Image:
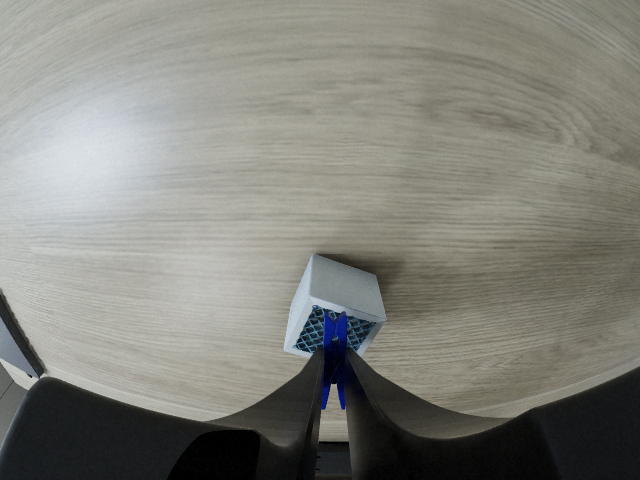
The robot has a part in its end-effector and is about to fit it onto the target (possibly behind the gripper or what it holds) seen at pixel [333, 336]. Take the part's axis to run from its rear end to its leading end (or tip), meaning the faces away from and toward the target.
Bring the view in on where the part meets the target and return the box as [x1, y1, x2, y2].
[250, 200, 470, 420]
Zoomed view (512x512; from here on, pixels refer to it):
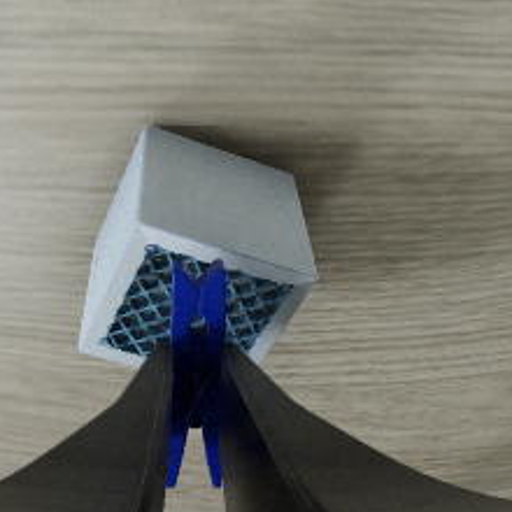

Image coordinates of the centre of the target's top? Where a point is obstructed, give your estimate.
[193, 318]

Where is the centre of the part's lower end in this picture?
[194, 370]

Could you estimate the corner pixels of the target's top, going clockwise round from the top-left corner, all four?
[135, 219], [322, 276], [239, 394], [75, 351]

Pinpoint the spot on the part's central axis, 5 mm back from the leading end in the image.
[194, 380]

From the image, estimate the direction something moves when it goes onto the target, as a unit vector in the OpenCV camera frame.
[0.02, -0.44, 0.90]

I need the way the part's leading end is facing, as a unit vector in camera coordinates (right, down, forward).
[0.02, -0.02, 1.00]

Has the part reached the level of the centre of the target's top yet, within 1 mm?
No

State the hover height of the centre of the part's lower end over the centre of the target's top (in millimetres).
15

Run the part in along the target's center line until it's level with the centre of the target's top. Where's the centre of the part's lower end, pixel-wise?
[193, 317]

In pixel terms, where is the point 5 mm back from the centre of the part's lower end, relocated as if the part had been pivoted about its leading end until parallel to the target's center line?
[194, 389]

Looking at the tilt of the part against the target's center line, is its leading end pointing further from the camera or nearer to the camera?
Further

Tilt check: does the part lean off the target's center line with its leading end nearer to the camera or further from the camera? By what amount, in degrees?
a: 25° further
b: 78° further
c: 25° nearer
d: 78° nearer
a

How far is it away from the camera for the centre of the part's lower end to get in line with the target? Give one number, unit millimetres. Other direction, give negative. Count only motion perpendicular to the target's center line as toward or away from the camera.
0

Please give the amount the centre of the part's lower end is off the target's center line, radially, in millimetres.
0
